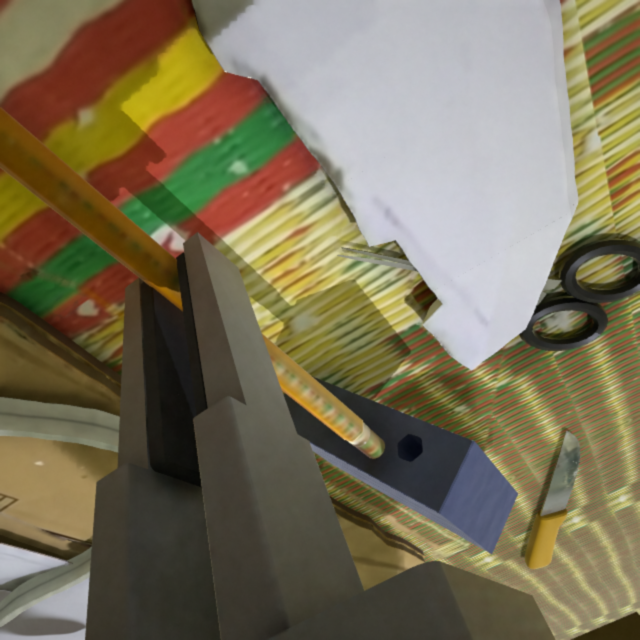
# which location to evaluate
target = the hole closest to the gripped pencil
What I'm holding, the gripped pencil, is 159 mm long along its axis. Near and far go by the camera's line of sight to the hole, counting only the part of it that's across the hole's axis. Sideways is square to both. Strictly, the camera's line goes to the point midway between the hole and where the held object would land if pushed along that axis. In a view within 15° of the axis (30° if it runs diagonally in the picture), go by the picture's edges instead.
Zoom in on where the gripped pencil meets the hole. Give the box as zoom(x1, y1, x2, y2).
zoom(310, 390, 440, 520)
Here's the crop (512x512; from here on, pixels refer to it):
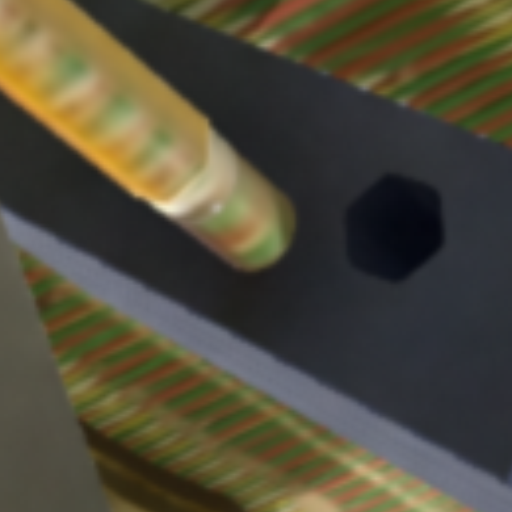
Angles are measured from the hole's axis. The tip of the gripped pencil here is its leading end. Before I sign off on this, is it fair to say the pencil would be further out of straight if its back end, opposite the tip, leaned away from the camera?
Yes
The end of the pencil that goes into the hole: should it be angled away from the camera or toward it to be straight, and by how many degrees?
Away from the camera, 6°
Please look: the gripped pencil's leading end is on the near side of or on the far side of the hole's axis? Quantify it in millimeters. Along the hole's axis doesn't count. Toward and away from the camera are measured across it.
6 mm to the far side
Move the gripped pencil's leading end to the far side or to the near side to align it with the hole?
Near side
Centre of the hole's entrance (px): [393, 227]
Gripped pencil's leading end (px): [264, 234]
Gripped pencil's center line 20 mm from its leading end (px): [124, 119]
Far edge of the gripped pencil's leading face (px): [239, 212]
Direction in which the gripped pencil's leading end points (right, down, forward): [0.58, 0.57, 0.58]
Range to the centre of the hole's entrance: 15.9 cm
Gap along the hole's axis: 3 mm
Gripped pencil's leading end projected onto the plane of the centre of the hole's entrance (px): [283, 250]
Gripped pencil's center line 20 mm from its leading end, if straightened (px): [140, 132]
